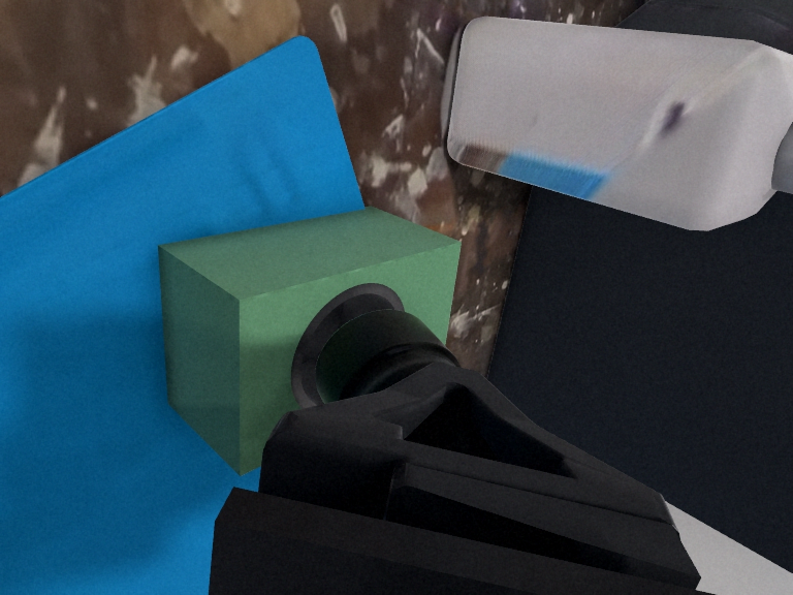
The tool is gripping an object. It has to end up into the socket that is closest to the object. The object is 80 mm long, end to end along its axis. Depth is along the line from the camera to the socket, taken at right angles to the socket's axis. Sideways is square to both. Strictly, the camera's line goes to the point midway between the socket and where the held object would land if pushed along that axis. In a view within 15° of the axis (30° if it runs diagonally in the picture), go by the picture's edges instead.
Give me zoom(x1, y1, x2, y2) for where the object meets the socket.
zoom(220, 80, 590, 450)
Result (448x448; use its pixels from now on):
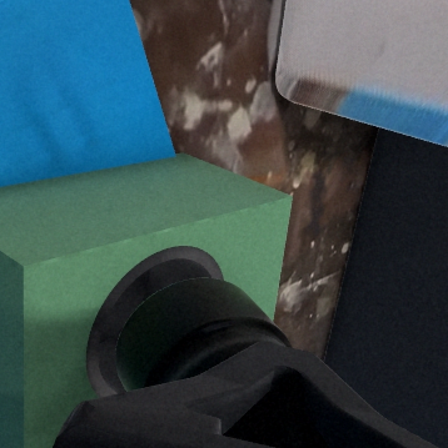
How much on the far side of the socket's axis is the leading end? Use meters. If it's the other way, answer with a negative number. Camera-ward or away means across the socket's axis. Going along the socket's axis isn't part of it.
-0.0037
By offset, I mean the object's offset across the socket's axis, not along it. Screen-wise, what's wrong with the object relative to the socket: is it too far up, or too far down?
It's too far up on the screen.
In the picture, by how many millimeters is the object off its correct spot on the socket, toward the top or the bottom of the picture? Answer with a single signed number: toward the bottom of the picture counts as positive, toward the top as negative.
-0.9 mm
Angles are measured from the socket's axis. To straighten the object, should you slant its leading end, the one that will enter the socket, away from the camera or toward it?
toward
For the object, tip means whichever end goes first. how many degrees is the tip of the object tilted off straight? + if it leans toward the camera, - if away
-15°
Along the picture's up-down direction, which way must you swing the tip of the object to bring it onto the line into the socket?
Downward
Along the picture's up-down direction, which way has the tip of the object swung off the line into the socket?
Upward
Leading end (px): (188, 342)
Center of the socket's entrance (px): (161, 328)
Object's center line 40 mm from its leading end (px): (250, 429)
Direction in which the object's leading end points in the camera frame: [-0.40, -0.44, 0.80]
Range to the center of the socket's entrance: 22.3 cm
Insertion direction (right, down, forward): [-0.70, -0.36, 0.61]
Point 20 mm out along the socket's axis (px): (207, 357)
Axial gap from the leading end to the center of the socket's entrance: 0.0142 m
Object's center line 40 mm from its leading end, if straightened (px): (295, 409)
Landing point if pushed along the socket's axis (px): (156, 322)
